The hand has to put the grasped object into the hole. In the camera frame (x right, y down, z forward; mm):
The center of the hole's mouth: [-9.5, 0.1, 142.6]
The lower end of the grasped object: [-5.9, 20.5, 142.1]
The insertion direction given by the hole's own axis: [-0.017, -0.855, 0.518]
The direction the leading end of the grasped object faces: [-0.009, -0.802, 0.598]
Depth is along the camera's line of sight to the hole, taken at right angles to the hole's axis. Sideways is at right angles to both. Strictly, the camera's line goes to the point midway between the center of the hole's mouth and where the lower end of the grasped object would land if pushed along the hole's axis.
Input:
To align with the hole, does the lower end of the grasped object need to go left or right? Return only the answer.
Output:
Left

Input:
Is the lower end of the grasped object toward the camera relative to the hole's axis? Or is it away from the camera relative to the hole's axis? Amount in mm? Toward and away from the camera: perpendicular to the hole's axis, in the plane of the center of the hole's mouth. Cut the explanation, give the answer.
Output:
Away, 9.9 mm

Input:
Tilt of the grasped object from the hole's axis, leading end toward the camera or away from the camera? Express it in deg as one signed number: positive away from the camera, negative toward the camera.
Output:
6

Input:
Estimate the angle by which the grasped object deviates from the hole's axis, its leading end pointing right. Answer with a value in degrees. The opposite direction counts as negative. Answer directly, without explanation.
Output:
1
